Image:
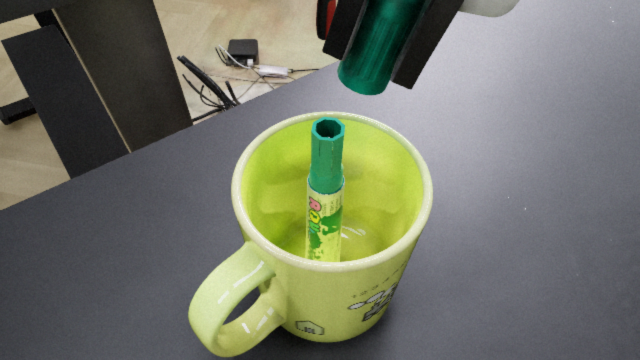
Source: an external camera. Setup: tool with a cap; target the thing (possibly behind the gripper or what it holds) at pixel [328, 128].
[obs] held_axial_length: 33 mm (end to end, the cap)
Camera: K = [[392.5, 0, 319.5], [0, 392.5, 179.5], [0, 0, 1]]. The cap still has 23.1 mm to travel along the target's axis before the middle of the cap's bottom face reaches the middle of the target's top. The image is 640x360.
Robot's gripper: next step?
Swing the cap's top 13.5° to the left, pivoting on its leading end. Shift the cap 10.2 mm to the left and 1.3 mm nearer to the camera. Then slide it straight on.
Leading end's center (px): (361, 77)
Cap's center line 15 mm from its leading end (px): (378, 38)
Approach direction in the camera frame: [-0.02, 0.62, 0.79]
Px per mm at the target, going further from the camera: 1.9
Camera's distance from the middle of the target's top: 14.7 cm
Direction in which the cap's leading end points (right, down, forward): [-0.25, 0.56, 0.79]
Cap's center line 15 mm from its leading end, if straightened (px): (366, 35)
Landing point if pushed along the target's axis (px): (355, 128)
